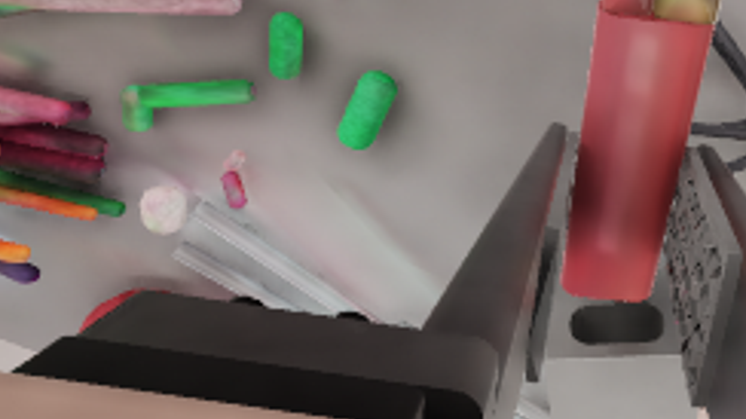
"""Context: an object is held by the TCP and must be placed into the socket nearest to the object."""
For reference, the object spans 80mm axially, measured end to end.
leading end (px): (605, 286)
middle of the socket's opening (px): (617, 323)
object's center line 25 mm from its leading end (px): (622, 197)
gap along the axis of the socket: 16.8 mm
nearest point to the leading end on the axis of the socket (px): (616, 271)

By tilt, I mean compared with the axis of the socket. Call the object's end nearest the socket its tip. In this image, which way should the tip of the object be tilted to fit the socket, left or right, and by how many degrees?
Right, 9 degrees

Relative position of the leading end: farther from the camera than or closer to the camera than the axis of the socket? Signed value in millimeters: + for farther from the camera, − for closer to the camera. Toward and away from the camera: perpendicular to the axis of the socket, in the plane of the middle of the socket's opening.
-4.9

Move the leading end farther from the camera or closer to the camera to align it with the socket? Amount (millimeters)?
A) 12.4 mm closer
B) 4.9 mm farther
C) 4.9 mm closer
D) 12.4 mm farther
B
